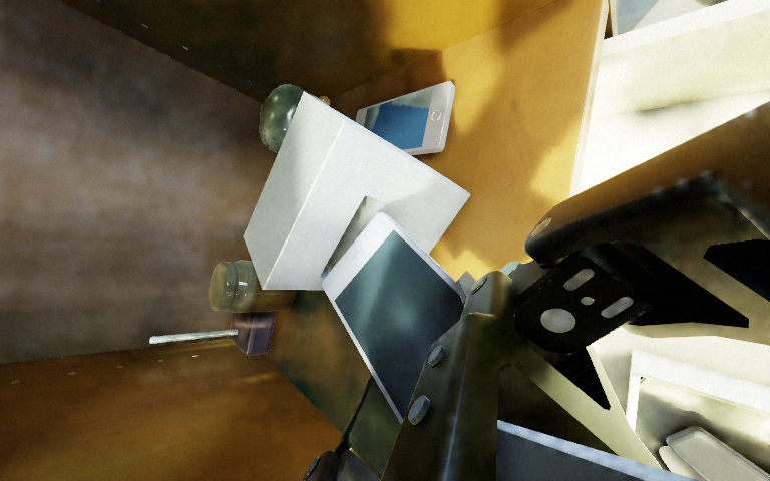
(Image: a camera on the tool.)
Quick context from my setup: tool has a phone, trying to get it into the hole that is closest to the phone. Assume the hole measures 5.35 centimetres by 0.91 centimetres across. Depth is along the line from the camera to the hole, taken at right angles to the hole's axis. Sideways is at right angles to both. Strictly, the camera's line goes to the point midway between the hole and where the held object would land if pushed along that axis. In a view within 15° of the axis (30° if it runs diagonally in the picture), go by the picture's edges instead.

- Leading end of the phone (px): [353, 248]
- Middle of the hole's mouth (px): [347, 239]
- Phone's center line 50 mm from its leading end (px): [407, 317]
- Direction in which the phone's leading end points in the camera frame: [-0.53, -0.57, 0.62]
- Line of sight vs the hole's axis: 47°
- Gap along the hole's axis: 3.5 mm
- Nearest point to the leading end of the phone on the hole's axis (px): [350, 243]
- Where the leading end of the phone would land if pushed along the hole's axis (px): [350, 244]
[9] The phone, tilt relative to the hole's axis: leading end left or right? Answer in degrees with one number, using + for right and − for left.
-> 0
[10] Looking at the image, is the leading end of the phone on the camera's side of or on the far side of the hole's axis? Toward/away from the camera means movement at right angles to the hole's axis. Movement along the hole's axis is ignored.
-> Far side
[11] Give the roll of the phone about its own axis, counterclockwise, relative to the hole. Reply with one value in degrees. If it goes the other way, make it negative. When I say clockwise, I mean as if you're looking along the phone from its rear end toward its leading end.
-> -13
